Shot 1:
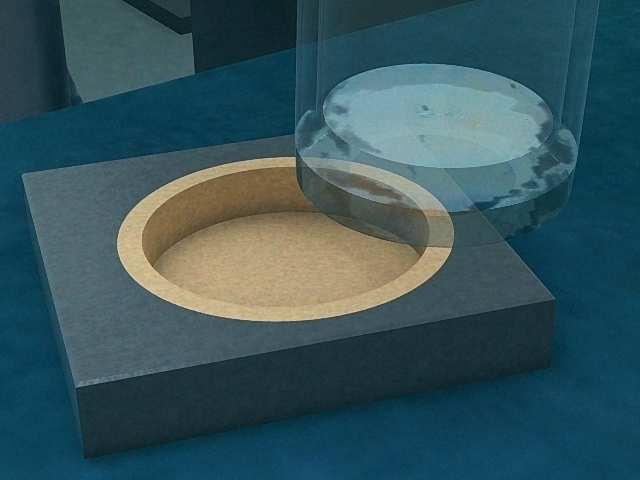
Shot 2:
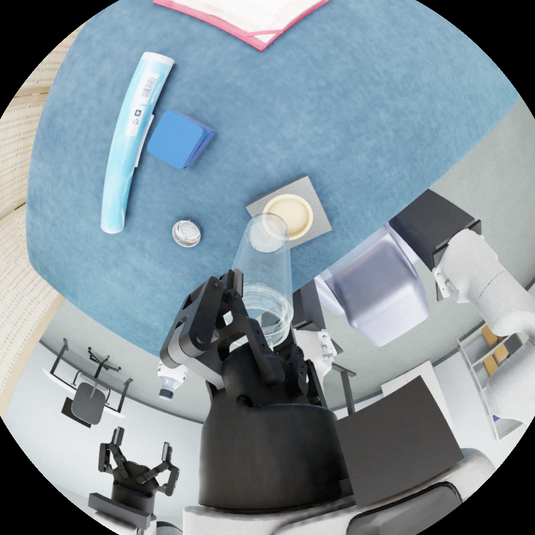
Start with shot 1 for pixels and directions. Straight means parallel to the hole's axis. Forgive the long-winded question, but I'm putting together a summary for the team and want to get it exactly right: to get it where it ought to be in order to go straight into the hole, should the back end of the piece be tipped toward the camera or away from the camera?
Away
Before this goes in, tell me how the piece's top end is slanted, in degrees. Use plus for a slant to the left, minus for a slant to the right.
-3°
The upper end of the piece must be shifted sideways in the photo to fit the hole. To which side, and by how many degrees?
Left, 3°
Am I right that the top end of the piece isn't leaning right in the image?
No
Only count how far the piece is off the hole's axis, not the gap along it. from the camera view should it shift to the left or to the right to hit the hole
to the left
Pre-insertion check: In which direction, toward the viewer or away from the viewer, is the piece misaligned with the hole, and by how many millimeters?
Away from the viewer, 14.2 mm
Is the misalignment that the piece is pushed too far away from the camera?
Yes
